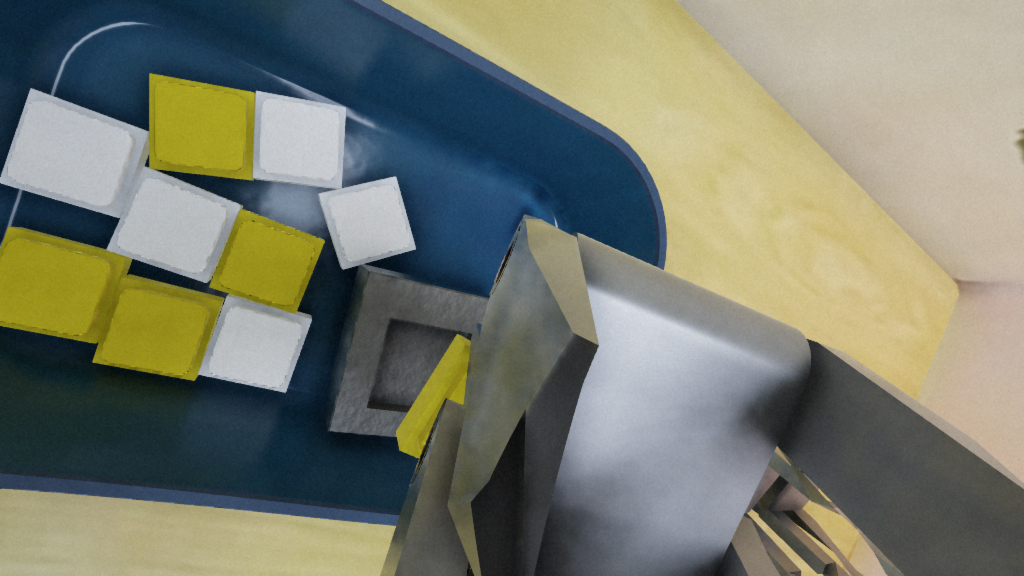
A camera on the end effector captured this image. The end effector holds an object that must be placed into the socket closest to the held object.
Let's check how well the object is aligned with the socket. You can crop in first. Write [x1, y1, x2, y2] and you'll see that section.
[320, 210, 670, 560]
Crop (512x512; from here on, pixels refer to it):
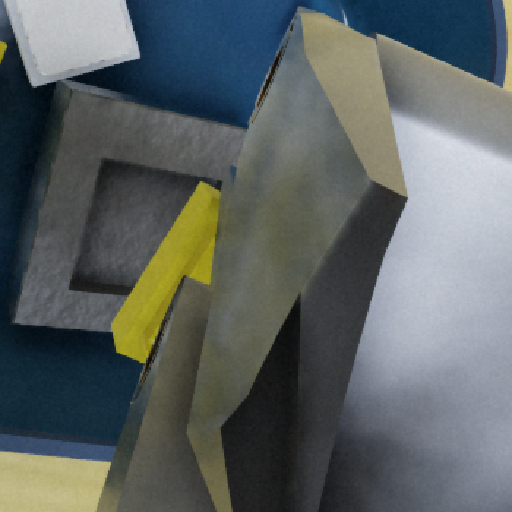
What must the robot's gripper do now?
Tilt the object's back end 5.1 degrees to the right and 4.0 degrees toward the top of the picture, pivoting on its leading end. Turn it 16.3 degrees anticlockwise, as seen from its back end. Move the object 9.8 mm toward the bottom of the picture. Then push it straight in.
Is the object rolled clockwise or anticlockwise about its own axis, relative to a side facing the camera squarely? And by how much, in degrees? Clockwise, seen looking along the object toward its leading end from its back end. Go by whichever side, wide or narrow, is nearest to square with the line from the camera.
anticlockwise, 30.6 degrees
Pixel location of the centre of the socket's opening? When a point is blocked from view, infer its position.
(150, 233)
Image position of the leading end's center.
(225, 286)
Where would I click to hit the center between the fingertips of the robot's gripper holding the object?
(238, 302)
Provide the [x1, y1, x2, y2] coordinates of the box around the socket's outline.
[68, 157, 227, 303]
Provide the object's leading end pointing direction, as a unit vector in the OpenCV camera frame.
[-0.32, -0.22, 0.92]
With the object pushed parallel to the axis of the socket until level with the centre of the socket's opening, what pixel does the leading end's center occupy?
(145, 200)
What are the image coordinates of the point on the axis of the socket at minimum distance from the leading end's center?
(231, 333)
